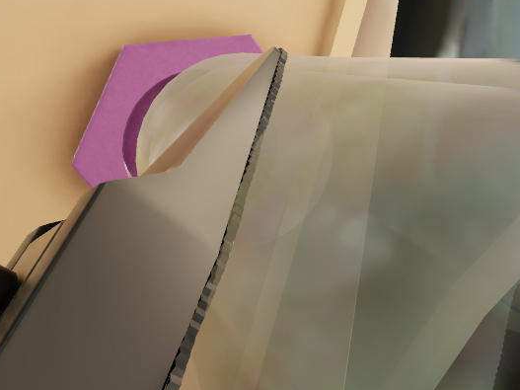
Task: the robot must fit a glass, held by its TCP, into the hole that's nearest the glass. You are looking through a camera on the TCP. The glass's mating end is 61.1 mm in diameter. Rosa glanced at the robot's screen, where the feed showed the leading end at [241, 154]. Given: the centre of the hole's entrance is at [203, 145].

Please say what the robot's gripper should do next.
Tilt the glass's tail end 3° toward the top of the picture, pivoting on its leading end. Shift the glass 8.4 mm toward the bottom of the picture. Then slide it straight in.
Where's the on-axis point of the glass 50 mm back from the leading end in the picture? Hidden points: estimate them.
[297, 201]
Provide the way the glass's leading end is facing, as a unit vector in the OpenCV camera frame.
[-0.37, -0.14, 0.92]
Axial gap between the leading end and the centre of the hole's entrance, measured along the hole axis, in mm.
Unclear from nearly end-on: about 55 to 81 mm. A look from the side would settle it.
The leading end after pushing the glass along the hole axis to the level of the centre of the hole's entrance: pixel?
[201, 126]
